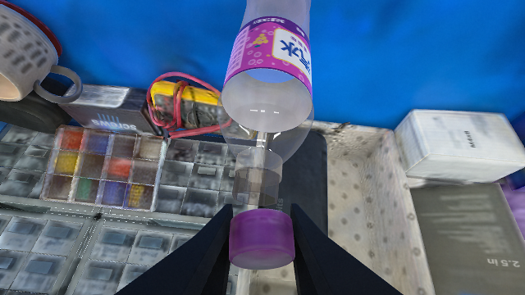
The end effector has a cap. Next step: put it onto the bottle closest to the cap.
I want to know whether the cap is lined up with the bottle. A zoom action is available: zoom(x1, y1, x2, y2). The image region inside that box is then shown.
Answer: zoom(220, 160, 320, 260)
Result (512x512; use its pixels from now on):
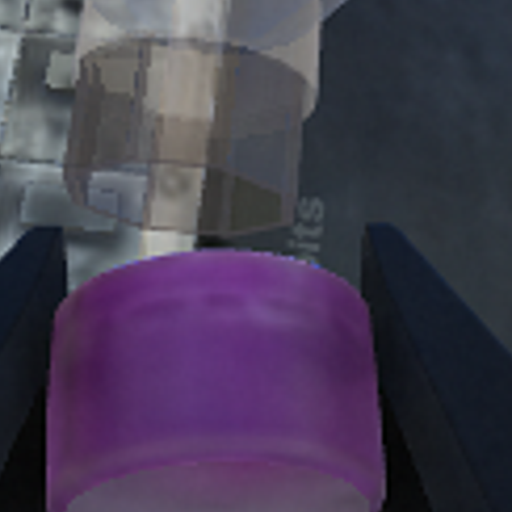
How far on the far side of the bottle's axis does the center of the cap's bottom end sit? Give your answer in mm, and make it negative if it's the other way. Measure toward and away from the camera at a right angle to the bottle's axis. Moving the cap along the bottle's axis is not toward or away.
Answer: 0.0
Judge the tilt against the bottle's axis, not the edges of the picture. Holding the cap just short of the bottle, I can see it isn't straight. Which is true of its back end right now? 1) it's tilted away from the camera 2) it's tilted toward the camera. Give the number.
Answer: 2
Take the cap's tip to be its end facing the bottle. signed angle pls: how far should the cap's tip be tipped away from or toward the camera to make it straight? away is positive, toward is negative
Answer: -13°
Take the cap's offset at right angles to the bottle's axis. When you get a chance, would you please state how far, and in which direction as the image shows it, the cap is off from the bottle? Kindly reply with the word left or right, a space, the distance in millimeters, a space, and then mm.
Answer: right 4.3 mm
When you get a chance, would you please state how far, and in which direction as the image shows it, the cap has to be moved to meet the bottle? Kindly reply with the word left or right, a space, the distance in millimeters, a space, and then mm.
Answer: left 4.3 mm
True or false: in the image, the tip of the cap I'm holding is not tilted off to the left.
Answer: False
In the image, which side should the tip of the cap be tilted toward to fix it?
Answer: Right
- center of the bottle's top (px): (180, 200)
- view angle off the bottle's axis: 72°
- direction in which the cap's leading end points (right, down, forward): [-0.03, -0.72, 0.69]
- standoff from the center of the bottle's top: 11.9 mm
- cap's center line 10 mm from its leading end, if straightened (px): (200, 439)
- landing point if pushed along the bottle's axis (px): (223, 204)
